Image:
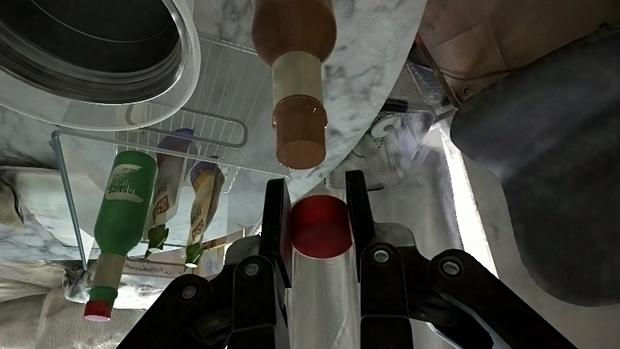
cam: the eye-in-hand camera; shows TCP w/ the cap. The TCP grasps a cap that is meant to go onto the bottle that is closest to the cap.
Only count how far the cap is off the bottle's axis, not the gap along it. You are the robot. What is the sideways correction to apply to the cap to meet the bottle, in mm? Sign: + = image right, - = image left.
-7.0 mm
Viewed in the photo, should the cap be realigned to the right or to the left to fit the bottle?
Left
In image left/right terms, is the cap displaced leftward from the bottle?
No
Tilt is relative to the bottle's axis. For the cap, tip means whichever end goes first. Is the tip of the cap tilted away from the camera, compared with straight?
Yes
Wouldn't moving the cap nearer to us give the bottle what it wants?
No
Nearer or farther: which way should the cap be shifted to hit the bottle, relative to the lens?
Farther
